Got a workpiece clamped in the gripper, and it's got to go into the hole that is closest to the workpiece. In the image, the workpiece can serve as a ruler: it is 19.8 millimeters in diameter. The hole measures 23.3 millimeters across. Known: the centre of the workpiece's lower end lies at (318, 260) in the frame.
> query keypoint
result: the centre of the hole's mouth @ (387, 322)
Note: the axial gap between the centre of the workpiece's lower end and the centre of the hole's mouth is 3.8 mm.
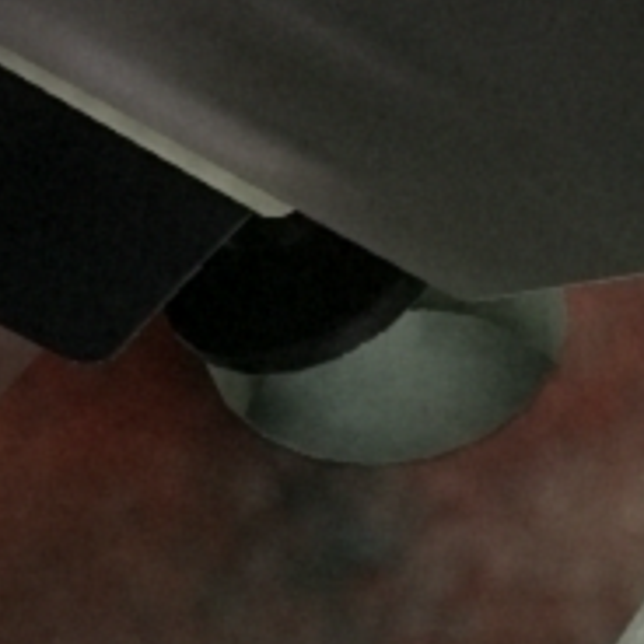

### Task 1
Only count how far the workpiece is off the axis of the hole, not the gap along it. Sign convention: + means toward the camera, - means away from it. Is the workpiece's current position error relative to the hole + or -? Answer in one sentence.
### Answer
The error is -.
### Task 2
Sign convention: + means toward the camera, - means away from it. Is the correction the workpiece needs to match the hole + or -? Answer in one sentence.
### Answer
The correction is +.
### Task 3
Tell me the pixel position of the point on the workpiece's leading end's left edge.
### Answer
(176, 320)
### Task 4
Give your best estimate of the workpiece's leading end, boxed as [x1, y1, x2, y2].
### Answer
[177, 147, 459, 381]
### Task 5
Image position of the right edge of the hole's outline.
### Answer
(565, 290)
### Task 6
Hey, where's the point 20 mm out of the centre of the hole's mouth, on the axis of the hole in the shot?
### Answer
(347, 108)
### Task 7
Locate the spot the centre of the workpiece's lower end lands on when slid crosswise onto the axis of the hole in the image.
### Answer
(380, 285)
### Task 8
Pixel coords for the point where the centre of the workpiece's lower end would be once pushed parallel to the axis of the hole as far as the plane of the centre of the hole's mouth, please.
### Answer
(326, 298)
